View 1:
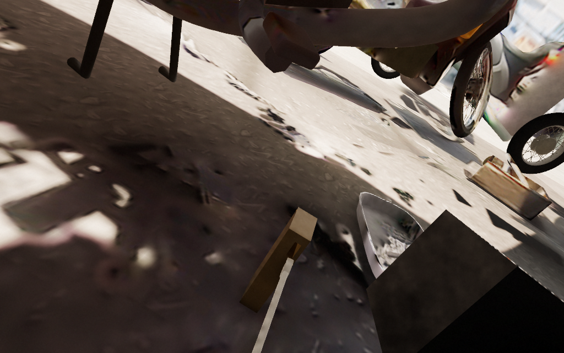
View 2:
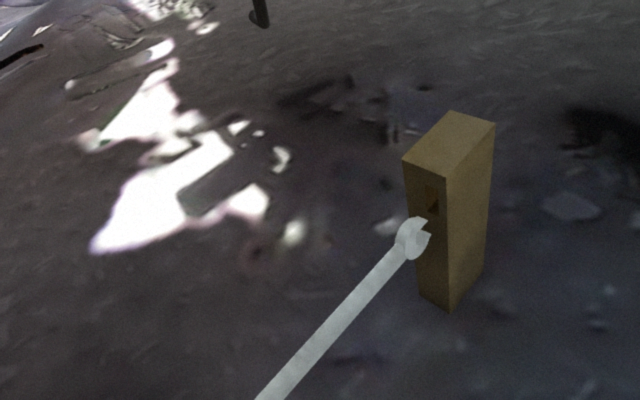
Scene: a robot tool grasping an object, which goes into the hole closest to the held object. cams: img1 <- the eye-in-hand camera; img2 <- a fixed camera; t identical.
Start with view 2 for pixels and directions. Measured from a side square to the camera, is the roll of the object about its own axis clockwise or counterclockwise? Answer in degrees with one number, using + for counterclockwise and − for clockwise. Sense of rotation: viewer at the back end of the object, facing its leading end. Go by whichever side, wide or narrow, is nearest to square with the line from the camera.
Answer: 34
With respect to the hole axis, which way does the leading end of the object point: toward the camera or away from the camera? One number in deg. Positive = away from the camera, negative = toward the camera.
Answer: 0
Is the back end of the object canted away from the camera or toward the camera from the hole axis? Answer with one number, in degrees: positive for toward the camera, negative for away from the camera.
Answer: 0
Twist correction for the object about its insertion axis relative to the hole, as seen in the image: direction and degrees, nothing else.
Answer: clockwise 8°
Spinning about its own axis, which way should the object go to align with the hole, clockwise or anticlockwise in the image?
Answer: It should go clockwise.
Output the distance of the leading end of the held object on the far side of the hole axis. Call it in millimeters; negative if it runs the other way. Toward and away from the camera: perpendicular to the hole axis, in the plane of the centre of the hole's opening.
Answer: 5.0
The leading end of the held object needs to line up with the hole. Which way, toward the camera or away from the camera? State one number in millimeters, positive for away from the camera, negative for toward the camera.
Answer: -5.0
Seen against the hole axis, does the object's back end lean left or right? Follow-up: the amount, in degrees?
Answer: 0 degrees
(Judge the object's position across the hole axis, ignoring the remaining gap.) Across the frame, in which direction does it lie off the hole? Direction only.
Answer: right
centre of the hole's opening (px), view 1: (293, 250)
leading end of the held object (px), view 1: (289, 262)
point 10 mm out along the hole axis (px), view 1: (290, 258)
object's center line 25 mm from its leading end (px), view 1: (280, 285)
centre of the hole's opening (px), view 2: (432, 200)
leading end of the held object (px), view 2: (424, 225)
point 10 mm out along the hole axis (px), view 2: (416, 218)
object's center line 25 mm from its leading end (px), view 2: (383, 270)
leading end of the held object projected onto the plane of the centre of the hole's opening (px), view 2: (435, 212)
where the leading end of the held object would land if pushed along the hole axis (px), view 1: (291, 256)
